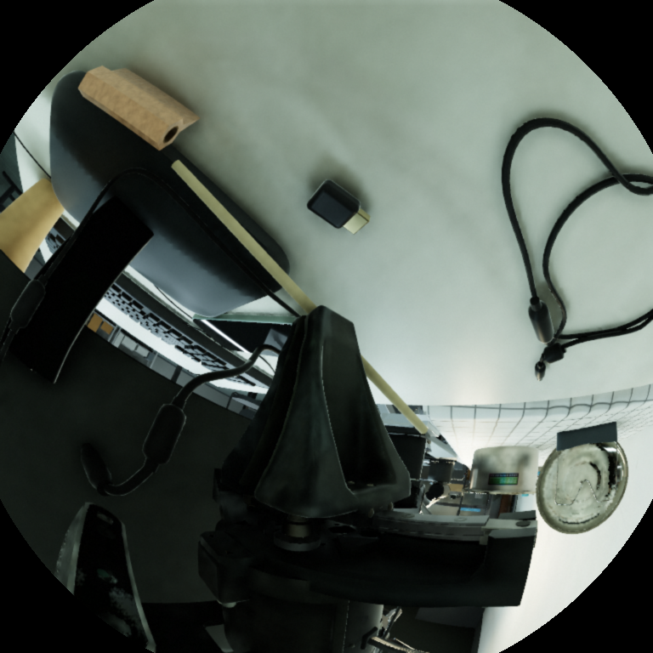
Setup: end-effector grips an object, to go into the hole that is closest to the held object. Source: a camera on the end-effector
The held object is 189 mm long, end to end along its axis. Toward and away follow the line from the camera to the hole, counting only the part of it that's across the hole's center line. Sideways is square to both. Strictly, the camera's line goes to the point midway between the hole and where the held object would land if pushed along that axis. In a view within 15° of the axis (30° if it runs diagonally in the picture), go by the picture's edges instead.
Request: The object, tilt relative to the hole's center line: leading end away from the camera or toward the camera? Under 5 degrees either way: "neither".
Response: Away

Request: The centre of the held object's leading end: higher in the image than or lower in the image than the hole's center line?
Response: Lower

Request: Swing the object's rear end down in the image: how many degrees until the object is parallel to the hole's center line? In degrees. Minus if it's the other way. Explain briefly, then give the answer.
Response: Leading end at (175, 164)
50 mm back along its center line: (251, 245)
If it were straight, that would be at (262, 233)
The difference has a component of 14.7 px down in the image
At about 2.44 px/mm, that's 14.7 / 2.44 = 6.0 mm
Its rear end leans asin(6.0 / 50) = 7° that way, so its leading end points up in the image
So: -7

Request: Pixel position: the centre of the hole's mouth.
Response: (170, 134)

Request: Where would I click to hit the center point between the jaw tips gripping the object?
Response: (323, 320)

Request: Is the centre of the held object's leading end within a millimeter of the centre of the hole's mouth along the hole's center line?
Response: No

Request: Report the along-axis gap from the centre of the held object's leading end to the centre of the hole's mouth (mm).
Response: 11.4

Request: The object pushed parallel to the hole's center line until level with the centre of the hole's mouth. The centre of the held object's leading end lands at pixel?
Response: (157, 150)

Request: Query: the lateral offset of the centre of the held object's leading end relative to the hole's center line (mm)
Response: 8.4
